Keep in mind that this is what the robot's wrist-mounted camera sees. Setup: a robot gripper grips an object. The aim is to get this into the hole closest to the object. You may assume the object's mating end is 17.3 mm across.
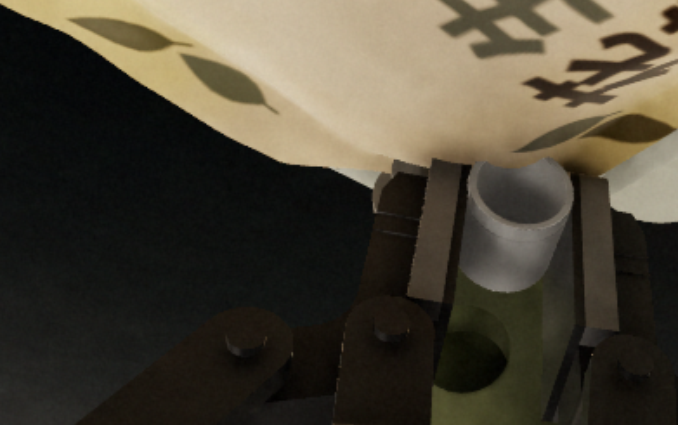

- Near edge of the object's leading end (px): [500, 295]

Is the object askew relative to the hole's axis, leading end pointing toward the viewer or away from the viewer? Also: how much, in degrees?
6° toward

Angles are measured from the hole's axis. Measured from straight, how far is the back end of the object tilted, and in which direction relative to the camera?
6°, away from the camera

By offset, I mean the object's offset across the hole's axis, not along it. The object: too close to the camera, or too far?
Too far

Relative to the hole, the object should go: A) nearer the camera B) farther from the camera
A
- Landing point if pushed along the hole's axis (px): [495, 331]
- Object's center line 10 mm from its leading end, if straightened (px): [502, 223]
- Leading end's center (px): [500, 253]
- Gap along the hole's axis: 3.02 cm

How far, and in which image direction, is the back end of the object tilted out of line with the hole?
9° to the right

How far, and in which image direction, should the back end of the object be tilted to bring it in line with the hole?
9° to the left
